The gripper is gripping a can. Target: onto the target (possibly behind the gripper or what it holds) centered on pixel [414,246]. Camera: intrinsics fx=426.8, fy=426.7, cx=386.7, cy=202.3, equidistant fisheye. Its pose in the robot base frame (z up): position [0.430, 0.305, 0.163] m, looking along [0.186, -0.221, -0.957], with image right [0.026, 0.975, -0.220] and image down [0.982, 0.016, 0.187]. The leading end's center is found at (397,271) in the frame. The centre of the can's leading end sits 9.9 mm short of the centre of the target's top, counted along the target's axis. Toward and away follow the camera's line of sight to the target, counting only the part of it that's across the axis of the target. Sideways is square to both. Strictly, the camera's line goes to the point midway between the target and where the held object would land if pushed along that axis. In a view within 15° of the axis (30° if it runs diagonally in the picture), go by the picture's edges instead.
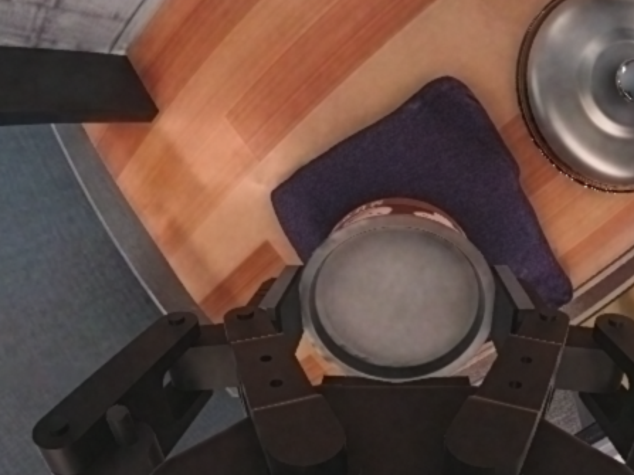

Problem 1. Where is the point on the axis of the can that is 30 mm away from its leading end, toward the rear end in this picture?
(396,309)
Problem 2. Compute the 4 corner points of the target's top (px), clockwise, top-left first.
(258,184), (462,66), (578,306), (373,386)
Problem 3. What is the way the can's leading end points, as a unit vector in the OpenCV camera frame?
[0.03, -0.27, 0.96]
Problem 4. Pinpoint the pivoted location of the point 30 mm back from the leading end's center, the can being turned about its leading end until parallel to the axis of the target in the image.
(379,302)
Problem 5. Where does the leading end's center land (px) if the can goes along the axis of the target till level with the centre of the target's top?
(402,263)
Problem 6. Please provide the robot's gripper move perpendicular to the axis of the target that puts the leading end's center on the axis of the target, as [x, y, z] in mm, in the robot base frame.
[-8.0, 5.5, 0.0]
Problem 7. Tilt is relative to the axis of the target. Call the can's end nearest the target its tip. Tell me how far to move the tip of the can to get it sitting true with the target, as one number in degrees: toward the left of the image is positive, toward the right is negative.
-12°
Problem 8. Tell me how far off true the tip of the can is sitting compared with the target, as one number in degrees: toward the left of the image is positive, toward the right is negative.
12°
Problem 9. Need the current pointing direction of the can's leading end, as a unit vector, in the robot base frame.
[-0.09, -0.18, -0.98]
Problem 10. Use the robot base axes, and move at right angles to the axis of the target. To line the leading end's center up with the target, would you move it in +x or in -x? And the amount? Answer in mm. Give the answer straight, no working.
-x, 8.0 mm
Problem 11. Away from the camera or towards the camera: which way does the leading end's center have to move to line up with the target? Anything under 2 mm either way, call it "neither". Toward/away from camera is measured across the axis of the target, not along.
Towards
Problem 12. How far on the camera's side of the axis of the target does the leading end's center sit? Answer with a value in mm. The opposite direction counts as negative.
-9.7
